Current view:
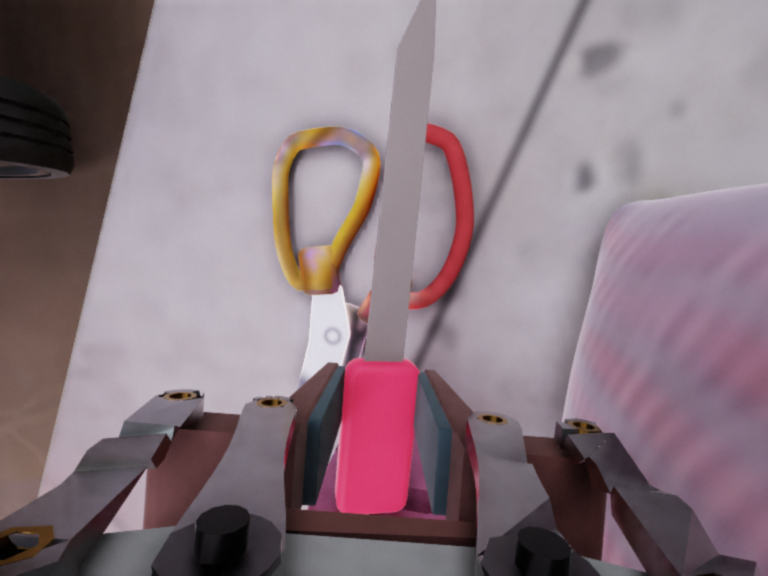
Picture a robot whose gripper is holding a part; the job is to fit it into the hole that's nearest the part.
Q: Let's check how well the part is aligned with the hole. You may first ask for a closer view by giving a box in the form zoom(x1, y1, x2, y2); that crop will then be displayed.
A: zoom(190, 180, 580, 570)
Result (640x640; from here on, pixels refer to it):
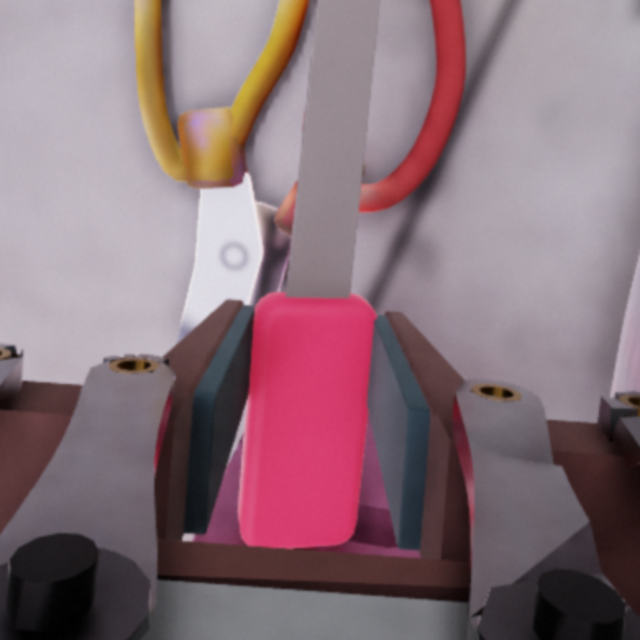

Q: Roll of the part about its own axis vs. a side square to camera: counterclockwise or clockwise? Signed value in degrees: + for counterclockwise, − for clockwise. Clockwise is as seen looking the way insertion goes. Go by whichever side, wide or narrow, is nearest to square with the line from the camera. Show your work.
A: Across its leading end, its midline runs from (243, 540) to (345, 532)
Square to the camera, that would run from (243, 531) to (346, 541)
So it's rolled about 14° counterclockwise
Answer: 14

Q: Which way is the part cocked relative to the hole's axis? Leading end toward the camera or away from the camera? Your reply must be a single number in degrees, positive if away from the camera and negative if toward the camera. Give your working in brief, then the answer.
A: Leading end at (295, 536)
50 mm back along its center line: (314, 331)
If it were straight, that would be at (311, 335)
The difference has a component of 4.0 px away from the camera
At about 1.89 px/mm, that's 4.0 / 1.89 = 2.1 mm
Its tail end leans asin(2.1 / 50) = 2° that way, so its leading end points toward the camera
Answer: -2

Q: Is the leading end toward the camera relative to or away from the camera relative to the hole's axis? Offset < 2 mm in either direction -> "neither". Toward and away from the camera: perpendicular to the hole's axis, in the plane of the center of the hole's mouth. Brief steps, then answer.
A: Leading end at (295, 536), hole at (341, 519)
Gap along the axis ≈ 1.1 mm
Pushed straight in, it lands at (295, 540)
Its miss has a component of 25.7 px toward the camera
Scale that way ≈ 2.98 px/mm
Offset = 25.7 / 2.98 = 8.6 mm
Answer: Toward

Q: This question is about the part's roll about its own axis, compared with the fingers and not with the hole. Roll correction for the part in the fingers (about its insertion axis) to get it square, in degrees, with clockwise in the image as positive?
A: 13°

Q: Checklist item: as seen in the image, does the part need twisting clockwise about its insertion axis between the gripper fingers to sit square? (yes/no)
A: Yes

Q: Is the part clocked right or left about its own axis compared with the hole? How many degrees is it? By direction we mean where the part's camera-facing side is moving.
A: 21° right

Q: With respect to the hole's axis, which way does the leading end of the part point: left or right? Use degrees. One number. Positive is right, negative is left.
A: -1

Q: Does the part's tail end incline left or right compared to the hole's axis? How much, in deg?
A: 1° right

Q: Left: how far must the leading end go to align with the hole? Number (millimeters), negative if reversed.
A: -10.7

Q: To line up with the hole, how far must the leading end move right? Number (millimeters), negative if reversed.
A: 10.7

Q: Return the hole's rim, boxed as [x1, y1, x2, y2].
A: [277, 492, 402, 550]

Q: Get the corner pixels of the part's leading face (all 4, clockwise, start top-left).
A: (241, 525), (339, 518), (350, 547), (246, 556)

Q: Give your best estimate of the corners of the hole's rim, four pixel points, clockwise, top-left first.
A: (288, 492), (402, 511), (400, 550), (277, 528)

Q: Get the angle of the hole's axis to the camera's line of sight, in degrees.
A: 52

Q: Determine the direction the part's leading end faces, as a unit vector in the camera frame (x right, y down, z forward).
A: [-0.09, 0.99, 0.14]
